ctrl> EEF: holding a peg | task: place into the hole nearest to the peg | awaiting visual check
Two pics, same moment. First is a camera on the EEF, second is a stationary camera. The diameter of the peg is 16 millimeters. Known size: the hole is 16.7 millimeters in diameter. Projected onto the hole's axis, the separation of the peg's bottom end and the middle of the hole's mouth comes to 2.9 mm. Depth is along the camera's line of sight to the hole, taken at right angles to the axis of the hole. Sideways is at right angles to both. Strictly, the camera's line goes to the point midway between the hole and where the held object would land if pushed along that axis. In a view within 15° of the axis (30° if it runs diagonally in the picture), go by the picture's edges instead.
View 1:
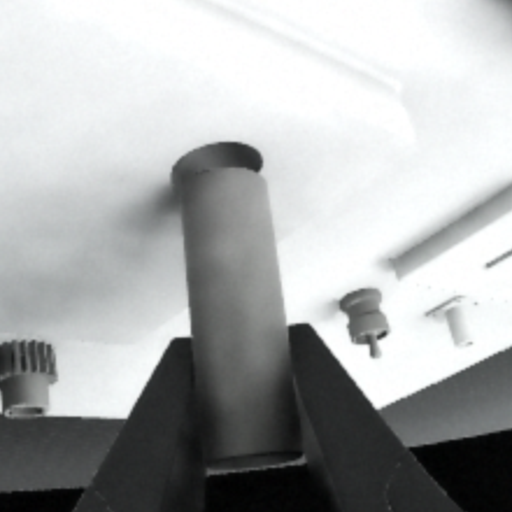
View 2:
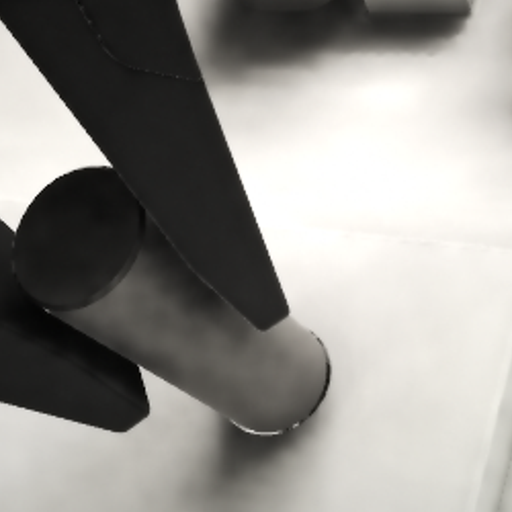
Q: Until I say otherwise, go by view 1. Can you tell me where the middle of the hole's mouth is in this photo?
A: (216, 170)

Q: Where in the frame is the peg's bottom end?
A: (223, 187)

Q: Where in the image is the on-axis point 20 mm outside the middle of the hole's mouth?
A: (238, 268)

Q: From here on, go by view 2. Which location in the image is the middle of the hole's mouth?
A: (273, 377)

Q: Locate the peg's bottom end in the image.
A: (273, 377)

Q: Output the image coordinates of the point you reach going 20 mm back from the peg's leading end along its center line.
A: (207, 329)

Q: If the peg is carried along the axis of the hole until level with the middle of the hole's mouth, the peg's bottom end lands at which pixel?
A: (281, 385)

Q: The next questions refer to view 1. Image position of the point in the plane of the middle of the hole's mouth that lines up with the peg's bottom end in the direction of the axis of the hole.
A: (220, 174)

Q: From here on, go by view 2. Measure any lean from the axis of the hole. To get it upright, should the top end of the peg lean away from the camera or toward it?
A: away

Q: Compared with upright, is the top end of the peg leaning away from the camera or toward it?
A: toward

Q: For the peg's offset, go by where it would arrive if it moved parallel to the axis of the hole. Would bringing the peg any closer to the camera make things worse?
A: Yes

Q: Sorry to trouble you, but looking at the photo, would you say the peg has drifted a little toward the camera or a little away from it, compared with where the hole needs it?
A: toward

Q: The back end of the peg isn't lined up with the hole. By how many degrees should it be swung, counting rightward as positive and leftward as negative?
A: +6°

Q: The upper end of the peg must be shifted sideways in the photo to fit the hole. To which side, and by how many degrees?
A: Right, 6°
